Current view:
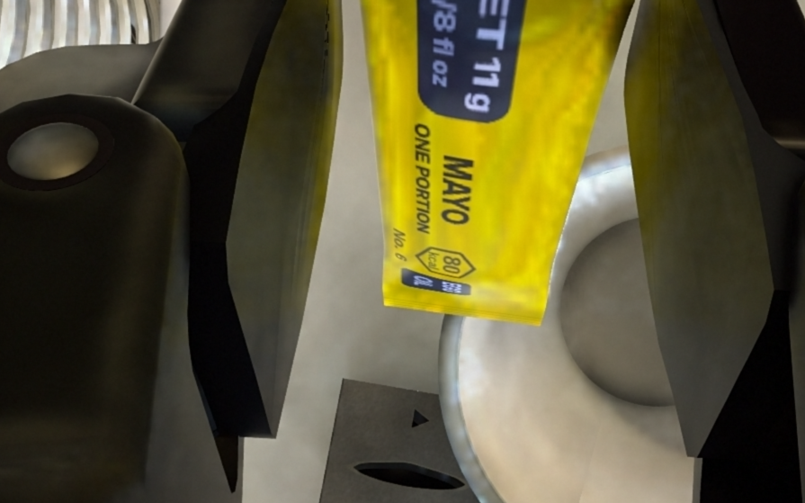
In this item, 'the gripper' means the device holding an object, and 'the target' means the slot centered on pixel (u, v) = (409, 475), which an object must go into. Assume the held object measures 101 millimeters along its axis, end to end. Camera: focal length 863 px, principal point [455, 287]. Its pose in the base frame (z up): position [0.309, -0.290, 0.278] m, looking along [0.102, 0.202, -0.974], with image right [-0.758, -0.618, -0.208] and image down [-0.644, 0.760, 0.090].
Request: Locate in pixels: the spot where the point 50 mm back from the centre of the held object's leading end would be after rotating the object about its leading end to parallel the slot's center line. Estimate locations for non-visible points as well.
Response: [511, 213]
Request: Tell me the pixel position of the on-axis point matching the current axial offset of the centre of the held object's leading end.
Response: [442, 434]
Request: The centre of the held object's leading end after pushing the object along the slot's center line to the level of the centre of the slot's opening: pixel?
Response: [423, 392]
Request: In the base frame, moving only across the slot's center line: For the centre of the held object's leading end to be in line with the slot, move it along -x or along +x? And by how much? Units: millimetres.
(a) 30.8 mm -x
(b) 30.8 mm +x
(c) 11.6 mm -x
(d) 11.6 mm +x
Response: c
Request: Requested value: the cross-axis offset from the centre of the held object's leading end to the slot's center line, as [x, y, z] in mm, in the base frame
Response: [-11.6, 16.8, 9.5]
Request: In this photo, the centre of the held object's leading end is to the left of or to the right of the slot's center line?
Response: right
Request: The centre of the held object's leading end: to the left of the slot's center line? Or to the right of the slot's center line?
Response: right
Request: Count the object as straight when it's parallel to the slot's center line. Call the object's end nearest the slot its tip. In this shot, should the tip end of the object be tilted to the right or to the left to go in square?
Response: It should be tilted to the left.
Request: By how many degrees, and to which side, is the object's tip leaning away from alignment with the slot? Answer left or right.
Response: 5 degrees, right
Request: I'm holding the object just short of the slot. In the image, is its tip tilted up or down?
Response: Down
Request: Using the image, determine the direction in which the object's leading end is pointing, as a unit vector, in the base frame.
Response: [-0.15, 0.52, -0.84]
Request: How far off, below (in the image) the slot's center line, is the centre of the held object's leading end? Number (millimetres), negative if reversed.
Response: -22.2
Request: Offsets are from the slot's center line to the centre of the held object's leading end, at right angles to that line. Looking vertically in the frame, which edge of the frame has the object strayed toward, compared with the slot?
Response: The top edge
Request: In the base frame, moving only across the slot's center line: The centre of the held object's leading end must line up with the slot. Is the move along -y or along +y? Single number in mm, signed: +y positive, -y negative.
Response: 16.8
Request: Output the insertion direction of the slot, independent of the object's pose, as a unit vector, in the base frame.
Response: [0.00, 0.49, -0.87]
